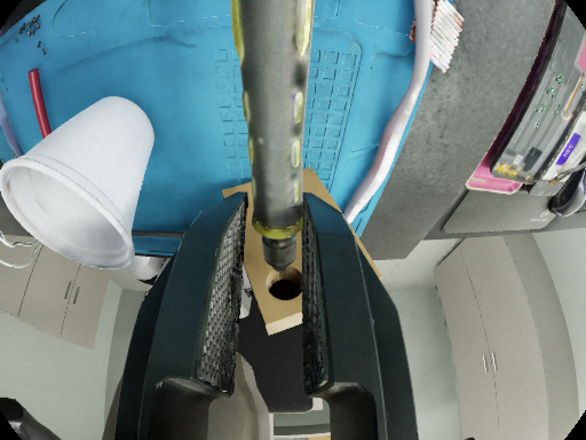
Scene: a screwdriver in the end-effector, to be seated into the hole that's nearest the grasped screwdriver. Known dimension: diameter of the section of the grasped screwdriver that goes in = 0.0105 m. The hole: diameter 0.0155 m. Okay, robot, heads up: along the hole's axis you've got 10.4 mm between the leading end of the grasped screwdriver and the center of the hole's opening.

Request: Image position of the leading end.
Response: (281, 278)
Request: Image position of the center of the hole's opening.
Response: (285, 282)
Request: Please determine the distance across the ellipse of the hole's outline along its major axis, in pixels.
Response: 38
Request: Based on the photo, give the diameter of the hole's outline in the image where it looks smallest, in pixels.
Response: 35
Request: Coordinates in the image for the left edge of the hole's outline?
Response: (266, 282)
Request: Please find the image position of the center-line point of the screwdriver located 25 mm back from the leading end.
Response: (278, 227)
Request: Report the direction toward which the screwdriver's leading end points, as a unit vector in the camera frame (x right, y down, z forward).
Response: [-0.01, 0.77, 0.64]
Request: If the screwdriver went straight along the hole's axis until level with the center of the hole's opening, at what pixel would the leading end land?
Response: (281, 288)
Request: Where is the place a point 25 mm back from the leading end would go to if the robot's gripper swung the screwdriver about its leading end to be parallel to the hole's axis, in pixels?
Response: (280, 242)
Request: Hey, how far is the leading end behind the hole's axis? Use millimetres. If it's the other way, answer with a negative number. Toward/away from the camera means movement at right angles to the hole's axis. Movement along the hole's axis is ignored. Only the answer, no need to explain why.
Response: -2.9
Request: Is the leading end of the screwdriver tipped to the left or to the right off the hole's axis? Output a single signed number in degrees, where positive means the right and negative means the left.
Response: 1
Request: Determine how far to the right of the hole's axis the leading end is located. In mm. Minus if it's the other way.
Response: -1.7
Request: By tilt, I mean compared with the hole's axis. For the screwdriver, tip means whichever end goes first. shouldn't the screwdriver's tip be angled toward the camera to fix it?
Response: no
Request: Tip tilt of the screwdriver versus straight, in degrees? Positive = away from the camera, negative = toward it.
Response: -13°
